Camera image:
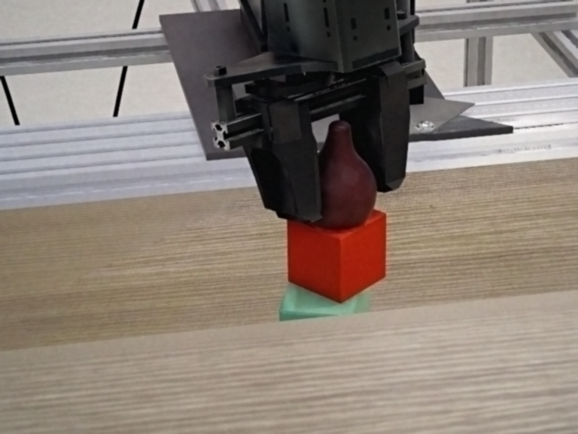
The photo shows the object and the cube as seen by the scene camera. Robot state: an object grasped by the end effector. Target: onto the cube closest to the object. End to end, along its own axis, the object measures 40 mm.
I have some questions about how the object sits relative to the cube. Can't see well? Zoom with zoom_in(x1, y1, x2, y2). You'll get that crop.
zoom_in(270, 90, 450, 270)
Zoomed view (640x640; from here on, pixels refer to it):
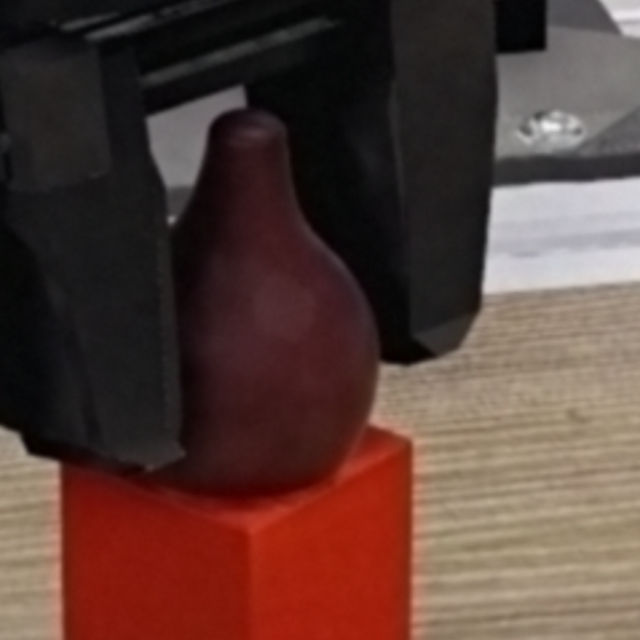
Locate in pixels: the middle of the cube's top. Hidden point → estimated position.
[233, 447]
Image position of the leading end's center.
[228, 435]
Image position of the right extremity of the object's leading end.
[359, 441]
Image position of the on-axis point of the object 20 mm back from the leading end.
[238, 277]
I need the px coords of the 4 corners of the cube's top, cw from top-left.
[50, 457], [217, 368], [417, 437], [252, 530]
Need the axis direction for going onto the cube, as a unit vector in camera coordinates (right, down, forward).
[0.02, 0.90, 0.44]
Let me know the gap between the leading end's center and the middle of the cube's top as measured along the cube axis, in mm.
1.6
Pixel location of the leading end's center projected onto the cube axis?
[233, 434]
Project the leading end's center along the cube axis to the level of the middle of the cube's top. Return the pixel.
[228, 448]
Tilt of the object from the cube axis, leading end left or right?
Left
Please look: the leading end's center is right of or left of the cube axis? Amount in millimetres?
0.6 mm left
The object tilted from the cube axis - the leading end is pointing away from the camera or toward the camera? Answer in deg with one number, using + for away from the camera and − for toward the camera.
+4
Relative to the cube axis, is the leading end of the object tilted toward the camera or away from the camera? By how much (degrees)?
4 deg away
